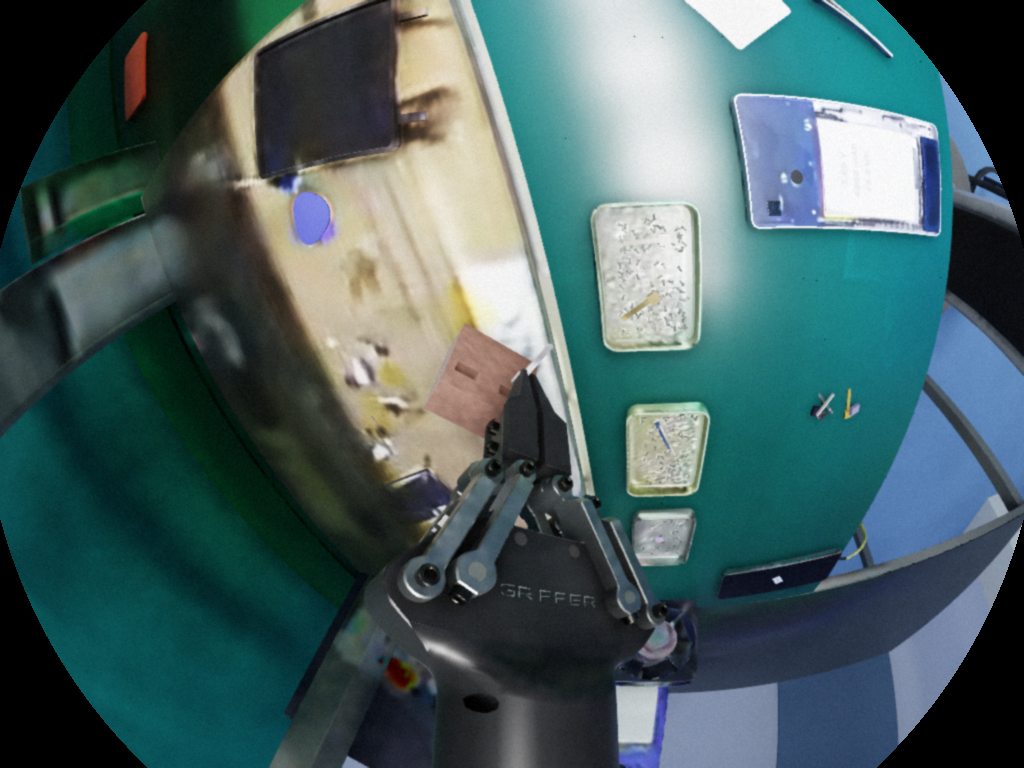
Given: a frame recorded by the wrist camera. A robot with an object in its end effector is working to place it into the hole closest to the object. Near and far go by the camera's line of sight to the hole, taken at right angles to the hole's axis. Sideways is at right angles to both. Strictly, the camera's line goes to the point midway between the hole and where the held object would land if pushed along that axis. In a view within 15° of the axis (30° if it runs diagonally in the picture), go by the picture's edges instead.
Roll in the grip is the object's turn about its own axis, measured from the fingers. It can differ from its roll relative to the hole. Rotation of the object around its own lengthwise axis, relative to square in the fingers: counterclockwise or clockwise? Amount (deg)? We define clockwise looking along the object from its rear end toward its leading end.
Unclear from this view: probably between 9° clockwise and 19° counterclockwise. I'd look again from closer, or from another side.

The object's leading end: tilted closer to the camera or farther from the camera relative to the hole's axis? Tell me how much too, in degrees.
Closer, 2°

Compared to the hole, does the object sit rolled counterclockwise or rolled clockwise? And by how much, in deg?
Can't tell exactly from this view: probably between 10° clockwise and 18° counterclockwise. A closer look or another angle would help.

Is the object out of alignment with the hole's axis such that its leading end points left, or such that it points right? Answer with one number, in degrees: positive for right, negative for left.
-1

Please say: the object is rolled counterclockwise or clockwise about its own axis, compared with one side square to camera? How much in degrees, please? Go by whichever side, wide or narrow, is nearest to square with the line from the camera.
Hard to tell from this view: somewhere between 24° counterclockwise and 52° counterclockwise. A closer look or another angle would help.

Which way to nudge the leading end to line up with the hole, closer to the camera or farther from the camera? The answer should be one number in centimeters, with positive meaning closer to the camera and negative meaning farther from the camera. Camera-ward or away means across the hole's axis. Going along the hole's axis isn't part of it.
0.5
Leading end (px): (517,384)
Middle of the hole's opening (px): (509,393)
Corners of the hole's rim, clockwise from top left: (500,384), (519,394), (518,403), (498,393)
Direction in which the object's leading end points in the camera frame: [-0.54, 0.63, 0.56]
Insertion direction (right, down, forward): [-0.52, 0.62, 0.58]
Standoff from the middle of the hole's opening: 0.4 cm
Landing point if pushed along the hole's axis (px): (513,389)
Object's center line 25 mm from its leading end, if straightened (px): (546,350)
